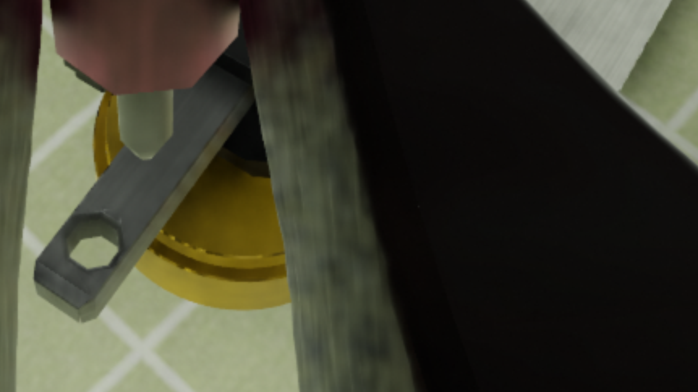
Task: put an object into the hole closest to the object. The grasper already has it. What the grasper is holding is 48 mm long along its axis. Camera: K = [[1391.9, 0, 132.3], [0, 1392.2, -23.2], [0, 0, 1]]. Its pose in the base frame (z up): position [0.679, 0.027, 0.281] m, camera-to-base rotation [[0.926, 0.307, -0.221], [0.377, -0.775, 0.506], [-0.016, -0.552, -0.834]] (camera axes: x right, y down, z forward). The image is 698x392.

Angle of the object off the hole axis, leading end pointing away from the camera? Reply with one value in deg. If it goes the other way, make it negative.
1
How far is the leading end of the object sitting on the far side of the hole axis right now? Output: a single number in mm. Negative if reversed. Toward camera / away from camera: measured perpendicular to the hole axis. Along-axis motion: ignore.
-6.7
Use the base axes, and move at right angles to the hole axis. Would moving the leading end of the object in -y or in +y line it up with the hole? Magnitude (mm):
+y, 3.2 mm
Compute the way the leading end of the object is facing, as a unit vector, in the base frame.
[0.00, 0.01, -1.00]
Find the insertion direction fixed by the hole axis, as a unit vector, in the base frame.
[0.00, 0.00, -1.00]
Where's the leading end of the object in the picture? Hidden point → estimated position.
(145, 150)
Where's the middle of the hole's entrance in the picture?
(92, 241)
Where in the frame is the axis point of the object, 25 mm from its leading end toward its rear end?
(143, 20)
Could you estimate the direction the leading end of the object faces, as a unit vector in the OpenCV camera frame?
[0.02, 0.54, 0.84]
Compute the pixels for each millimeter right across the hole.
8.0
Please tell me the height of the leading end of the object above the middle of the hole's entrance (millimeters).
37.7 mm
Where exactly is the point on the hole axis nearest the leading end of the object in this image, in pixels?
(78, 95)
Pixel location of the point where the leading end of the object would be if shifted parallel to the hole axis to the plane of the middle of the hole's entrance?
(148, 289)
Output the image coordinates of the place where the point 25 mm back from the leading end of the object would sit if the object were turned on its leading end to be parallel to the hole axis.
(143, 17)
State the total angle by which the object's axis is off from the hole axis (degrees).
1°
